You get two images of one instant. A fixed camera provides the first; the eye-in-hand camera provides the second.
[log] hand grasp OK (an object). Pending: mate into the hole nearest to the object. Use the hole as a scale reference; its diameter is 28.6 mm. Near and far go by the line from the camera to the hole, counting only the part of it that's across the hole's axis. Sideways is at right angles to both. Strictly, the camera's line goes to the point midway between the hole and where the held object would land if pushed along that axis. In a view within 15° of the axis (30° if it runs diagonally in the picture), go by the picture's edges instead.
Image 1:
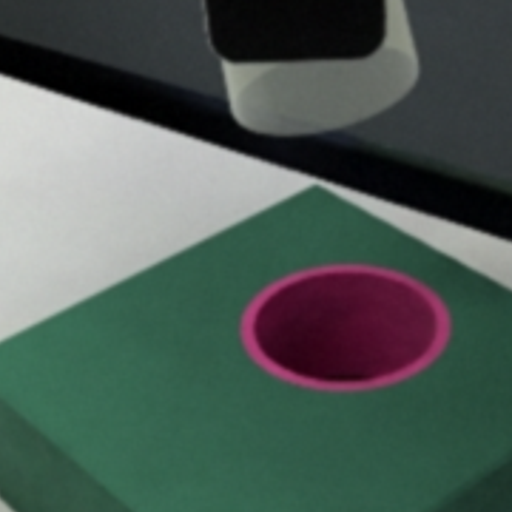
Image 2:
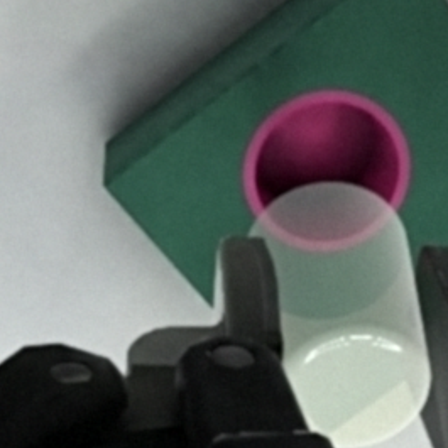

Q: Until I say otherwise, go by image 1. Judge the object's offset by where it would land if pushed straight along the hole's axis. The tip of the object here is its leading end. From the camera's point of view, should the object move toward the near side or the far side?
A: Toward the near side.
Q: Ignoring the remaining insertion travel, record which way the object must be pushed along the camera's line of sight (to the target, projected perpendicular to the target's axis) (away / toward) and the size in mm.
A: Toward, 6.4 mm
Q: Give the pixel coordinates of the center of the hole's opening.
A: (345, 324)
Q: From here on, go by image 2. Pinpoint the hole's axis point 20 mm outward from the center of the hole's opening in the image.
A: (347, 208)
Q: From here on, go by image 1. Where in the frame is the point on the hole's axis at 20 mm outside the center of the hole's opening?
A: (343, 212)
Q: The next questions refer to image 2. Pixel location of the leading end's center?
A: (325, 253)
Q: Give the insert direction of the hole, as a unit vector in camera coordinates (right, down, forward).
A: [-0.05, -0.35, 0.94]
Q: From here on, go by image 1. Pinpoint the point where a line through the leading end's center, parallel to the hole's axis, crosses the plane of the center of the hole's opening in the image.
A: (330, 300)
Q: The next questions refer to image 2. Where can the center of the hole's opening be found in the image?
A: (327, 173)
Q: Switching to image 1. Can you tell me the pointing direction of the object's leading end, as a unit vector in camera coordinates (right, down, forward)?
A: [0.22, 0.73, 0.65]
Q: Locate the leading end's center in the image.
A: (324, 88)
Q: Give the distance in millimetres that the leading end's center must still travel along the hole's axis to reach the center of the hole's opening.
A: 36.0 mm
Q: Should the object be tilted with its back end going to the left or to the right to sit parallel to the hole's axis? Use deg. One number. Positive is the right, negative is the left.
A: +11
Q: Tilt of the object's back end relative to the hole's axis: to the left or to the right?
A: left
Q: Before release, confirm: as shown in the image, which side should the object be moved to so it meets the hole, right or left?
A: Right
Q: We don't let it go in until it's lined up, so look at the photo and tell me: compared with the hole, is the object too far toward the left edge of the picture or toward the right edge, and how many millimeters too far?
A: Toward the left edge, 2.3 mm
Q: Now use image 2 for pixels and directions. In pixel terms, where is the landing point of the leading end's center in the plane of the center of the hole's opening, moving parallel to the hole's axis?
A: (294, 182)
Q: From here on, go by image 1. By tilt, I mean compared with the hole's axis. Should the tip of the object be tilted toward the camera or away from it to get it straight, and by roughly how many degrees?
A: Away from the camera, 2°
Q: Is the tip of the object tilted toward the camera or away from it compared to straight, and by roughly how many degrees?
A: Toward the camera, 2°
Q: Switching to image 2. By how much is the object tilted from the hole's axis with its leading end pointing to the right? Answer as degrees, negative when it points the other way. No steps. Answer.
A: +7
